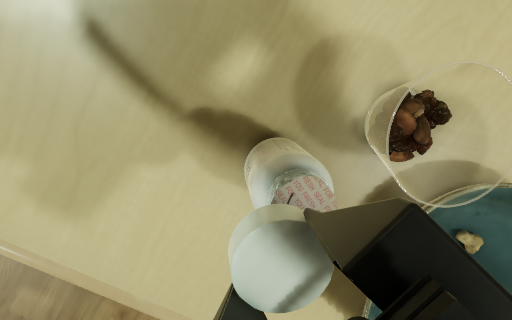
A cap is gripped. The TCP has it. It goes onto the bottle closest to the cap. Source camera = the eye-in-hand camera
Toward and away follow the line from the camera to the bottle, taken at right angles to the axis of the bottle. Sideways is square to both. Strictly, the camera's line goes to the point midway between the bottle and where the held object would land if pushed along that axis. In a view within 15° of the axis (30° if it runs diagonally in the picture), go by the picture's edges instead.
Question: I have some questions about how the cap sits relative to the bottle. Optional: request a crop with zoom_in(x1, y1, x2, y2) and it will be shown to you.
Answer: zoom_in(120, 90, 350, 320)
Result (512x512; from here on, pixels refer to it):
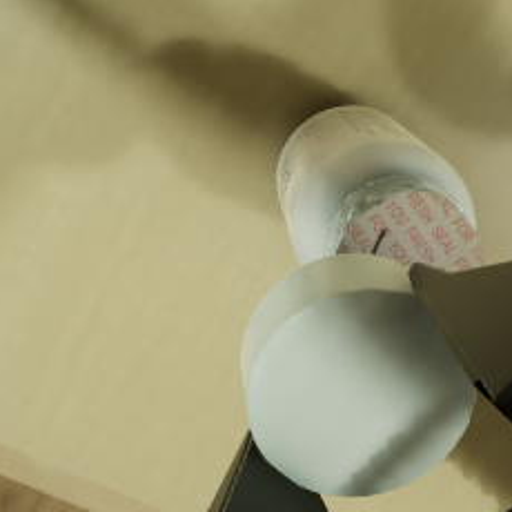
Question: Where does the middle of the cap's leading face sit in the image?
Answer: (347, 352)
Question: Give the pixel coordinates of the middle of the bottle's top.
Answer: (412, 268)
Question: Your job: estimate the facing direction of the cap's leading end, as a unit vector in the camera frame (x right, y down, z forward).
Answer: [-0.12, -0.24, 0.96]
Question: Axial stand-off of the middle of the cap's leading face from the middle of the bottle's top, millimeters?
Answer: 22.7 mm
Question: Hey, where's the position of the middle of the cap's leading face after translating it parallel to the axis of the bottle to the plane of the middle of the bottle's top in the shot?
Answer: (331, 305)
